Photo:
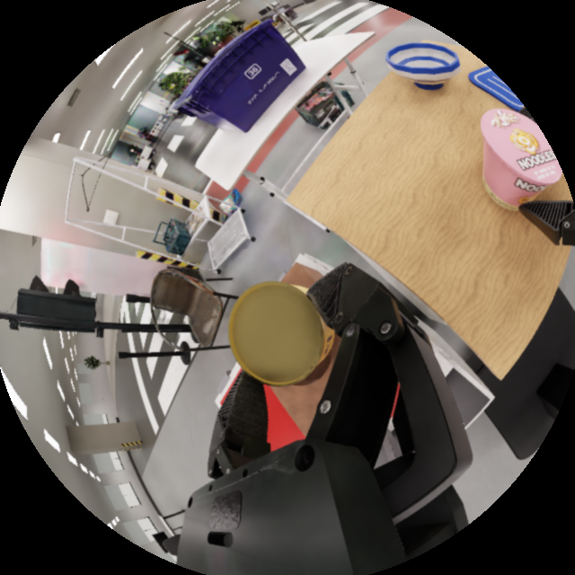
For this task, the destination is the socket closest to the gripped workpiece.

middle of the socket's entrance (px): [294, 346]
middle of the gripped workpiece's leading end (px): [292, 328]
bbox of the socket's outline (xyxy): [263, 305, 332, 385]
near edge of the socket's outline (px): [331, 341]
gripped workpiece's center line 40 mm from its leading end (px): [270, 335]
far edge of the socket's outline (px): [264, 349]
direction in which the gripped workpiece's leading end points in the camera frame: [0.40, 0.07, 0.91]
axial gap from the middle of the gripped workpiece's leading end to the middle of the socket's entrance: 12 mm
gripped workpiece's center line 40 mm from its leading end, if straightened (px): [259, 331]
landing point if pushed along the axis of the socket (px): [299, 328]

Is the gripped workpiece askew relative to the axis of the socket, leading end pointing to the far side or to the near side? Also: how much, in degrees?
far side, 11°

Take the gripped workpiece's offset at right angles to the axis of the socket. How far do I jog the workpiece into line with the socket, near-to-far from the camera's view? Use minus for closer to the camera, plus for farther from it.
+9 mm

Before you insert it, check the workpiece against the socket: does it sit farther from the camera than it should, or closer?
Closer

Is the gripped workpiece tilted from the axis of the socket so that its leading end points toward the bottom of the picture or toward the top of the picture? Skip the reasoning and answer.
up

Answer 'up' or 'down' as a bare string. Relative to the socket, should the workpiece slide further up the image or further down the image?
down

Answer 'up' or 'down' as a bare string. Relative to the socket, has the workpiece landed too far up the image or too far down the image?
up
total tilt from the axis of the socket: 13°
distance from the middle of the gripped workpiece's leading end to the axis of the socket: 18 mm
